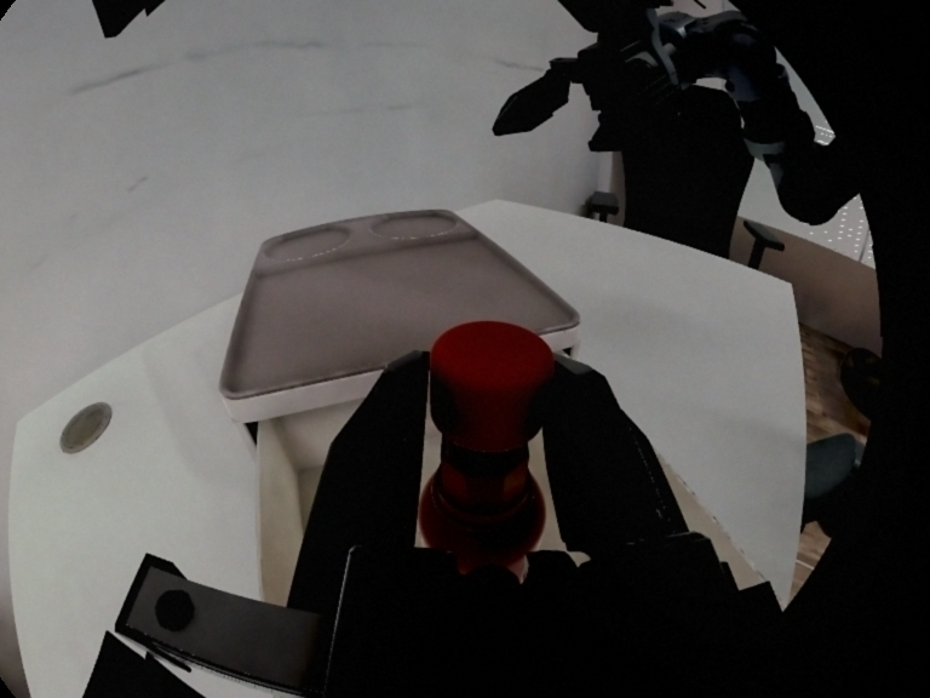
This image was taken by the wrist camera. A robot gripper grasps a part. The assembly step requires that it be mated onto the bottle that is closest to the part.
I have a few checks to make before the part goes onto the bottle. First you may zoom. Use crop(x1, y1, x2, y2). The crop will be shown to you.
crop(320, 310, 560, 550)
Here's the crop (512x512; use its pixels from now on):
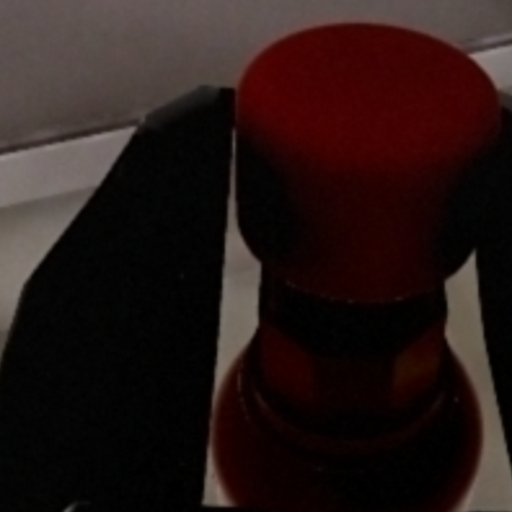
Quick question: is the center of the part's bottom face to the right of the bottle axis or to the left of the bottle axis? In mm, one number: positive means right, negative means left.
0
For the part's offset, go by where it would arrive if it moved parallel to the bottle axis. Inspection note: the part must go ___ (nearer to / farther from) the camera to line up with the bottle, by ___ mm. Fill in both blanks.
Nearer to, 5 mm
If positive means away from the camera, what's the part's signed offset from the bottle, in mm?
+5 mm
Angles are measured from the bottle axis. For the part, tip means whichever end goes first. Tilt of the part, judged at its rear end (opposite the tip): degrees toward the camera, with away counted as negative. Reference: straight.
-2°
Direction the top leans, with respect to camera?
Away from the camera.
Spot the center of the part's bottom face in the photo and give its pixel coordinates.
[358, 214]
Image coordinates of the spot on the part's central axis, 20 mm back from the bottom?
[371, 80]
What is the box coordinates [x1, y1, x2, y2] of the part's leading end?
[236, 142, 477, 304]
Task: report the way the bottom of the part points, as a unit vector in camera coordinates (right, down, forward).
[-0.04, 0.84, 0.54]
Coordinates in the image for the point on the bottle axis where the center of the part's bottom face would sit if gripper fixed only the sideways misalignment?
[354, 245]
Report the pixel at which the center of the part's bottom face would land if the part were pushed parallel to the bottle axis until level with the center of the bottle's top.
[356, 251]
